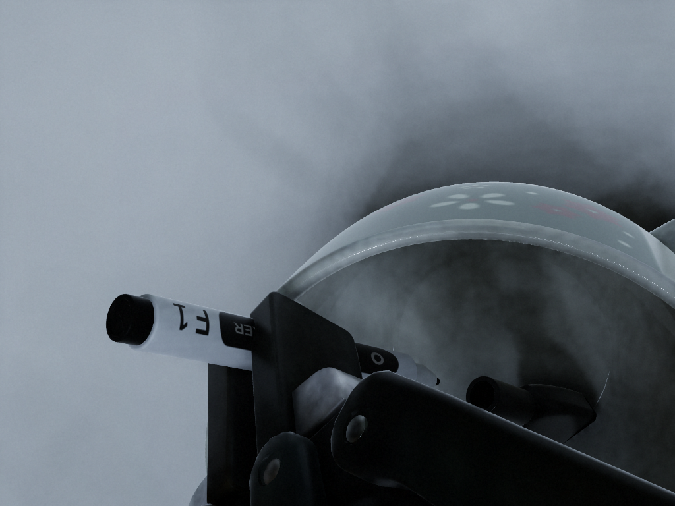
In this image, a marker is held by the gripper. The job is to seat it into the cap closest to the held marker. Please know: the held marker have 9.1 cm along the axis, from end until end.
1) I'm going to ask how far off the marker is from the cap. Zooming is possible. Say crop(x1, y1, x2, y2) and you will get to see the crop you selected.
crop(350, 310, 530, 490)
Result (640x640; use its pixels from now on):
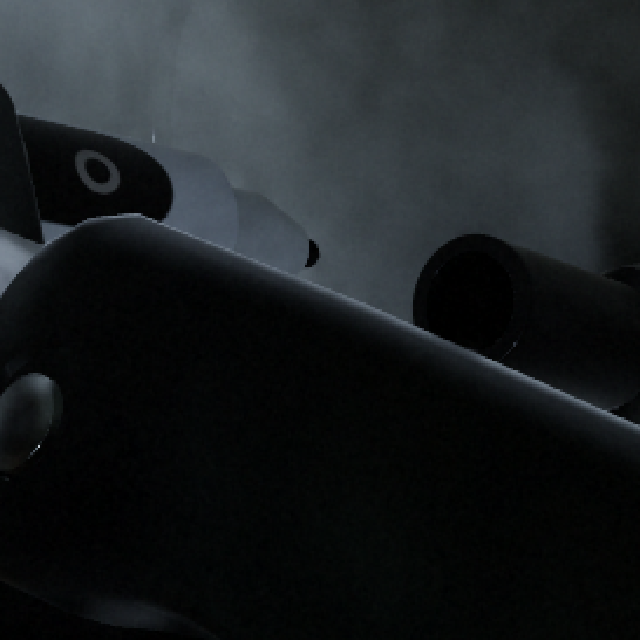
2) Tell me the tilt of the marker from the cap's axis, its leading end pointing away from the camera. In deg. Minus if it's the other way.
1
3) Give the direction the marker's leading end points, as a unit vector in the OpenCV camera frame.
[0.68, 0.23, 0.70]
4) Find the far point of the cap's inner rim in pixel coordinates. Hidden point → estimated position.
(428, 288)
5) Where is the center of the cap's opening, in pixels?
(469, 302)
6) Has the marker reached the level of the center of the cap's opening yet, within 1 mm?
no
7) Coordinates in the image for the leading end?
(320, 256)
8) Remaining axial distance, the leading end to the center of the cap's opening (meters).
0.0151 m
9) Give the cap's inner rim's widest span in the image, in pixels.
103 px
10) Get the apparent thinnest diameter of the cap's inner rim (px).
86 px
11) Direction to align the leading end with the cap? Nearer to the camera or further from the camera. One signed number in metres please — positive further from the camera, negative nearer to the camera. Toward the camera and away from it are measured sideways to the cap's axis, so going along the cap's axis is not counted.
-0.0024
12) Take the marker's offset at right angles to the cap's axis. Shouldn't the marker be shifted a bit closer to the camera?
Yes
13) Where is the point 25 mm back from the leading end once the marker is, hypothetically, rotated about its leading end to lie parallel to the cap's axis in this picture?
(89, 180)
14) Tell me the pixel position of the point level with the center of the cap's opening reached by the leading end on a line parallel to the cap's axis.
(441, 296)
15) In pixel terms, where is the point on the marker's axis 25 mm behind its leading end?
(87, 209)
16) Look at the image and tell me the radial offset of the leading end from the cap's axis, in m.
0.0024 m
